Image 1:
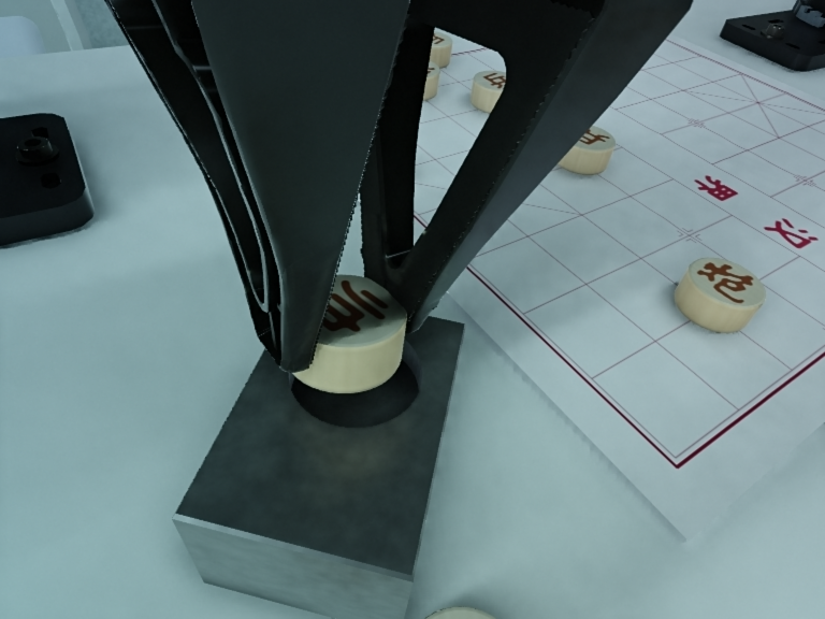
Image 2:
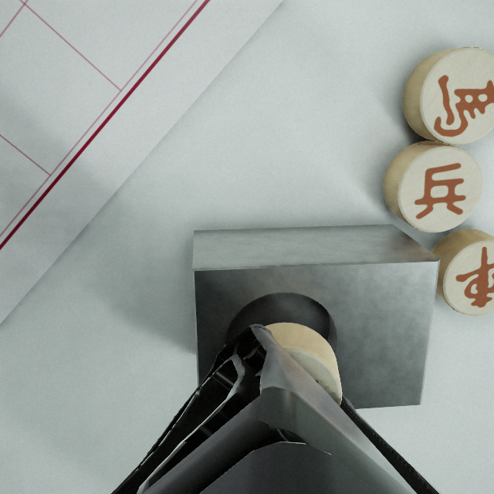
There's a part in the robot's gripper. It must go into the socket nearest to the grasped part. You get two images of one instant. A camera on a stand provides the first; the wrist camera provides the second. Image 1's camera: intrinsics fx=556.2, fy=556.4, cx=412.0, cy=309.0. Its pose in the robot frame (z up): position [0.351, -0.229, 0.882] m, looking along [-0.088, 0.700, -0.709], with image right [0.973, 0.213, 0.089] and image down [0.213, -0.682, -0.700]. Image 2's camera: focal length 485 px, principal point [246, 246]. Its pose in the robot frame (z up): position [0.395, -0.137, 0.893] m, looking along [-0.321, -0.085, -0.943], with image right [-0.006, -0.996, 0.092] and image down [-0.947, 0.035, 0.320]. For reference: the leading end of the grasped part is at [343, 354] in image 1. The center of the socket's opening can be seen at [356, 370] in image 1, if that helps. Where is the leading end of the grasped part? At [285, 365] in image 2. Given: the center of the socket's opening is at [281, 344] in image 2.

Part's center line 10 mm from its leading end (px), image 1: [345, 316]
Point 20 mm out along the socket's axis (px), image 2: [295, 391]
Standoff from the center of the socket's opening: 5.1 mm
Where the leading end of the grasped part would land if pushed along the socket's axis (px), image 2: [282, 354]
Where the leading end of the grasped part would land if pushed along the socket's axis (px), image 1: [343, 369]
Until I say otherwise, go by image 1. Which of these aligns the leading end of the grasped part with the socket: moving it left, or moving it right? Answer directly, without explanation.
Right
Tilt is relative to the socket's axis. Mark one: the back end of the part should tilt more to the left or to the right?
left
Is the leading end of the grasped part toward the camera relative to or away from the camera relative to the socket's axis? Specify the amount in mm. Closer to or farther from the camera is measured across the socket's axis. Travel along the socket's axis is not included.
0.4 mm away
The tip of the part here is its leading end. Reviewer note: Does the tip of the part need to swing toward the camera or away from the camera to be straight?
The tip needs to swing 9° away from the camera.
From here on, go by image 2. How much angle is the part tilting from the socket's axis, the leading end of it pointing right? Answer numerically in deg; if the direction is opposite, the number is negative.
9
